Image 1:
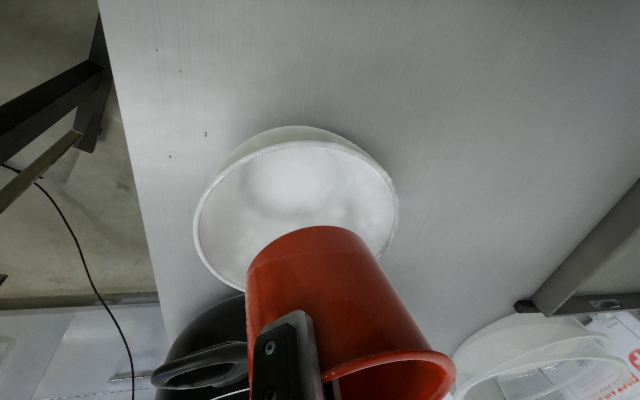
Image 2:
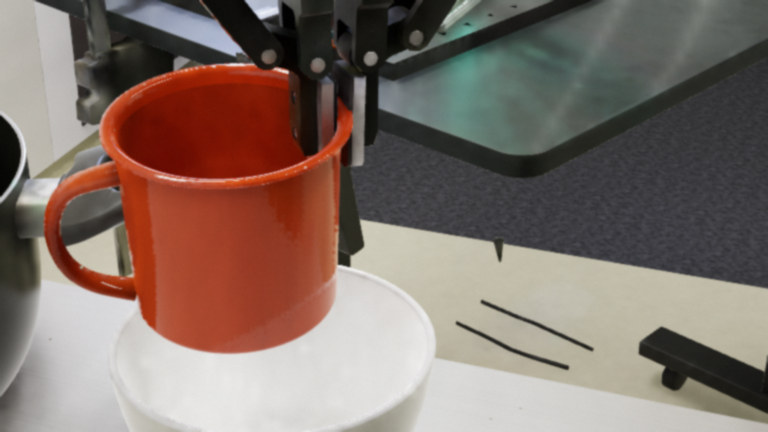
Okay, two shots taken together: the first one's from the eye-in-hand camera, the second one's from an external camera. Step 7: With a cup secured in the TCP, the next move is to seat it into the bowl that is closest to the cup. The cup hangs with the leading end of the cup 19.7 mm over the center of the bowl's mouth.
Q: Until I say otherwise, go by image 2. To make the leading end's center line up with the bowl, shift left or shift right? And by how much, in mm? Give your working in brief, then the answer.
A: Leading end at [237, 295], bowl at [273, 338]
Gap along the axis ≈ 19.7 mm
Pushed straight in, it lands at [240, 337]
Its miss has a component of 32.9 px left
Scale that way ≈ 2.5 px/mm
Offset = 32.9 / 2.5 = 13.2 mm
Answer: 13.2 mm right

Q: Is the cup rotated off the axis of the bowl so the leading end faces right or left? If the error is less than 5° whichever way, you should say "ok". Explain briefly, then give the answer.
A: Leading end at [237, 295]
50 mm back along its center line: [231, 188]
If it were straight, that would be at [230, 182]
The difference has a component of 0.7 px right
At about 2.67 px/mm, that's 0.7 / 2.67 = 0.3 mm
Its back end leans asin(0.3 / 50) = 0° that way
Answer: ok

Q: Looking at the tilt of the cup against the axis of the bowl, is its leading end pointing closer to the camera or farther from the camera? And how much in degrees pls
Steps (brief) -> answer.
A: If it were straight, the cup would be seen about 59° from end-on
It's seen about 54° from end-on
Its back end leans 59 - 54 = 5° closer to the camera, so its leading end points farther from the camera
Answer: 5° farther

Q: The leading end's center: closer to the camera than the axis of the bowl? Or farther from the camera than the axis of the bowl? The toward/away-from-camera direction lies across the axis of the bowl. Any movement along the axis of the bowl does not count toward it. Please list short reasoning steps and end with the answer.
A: Image 2: leading end at [237, 295], bowl at [273, 338]
Image 1: leading end at [309, 272], bowl at [302, 235]
Let g be the gap along the axis, d the offset away from image 2's camera, and s the offset to the right in image 2
s ≈ -13.2 mm
In image 2 it looks 17.8 mm out along the axis: 0.84 g + 0.54 d + 0.01 s = 17.8
In image 1 it looks -0.2 mm across the axis (right is positive): -0.99 d - 0.17 s = -0.2
Solving: g = 19.8 mm, d = 2.5 mm
Answer: farther
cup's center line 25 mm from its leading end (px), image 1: [320, 306]
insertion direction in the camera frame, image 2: [0.00, 0.88, 0.47]
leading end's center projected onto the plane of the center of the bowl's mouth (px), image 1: [305, 249]

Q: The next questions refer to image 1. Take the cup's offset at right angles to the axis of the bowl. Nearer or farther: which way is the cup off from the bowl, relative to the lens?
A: Farther

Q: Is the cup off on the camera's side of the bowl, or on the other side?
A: the other side
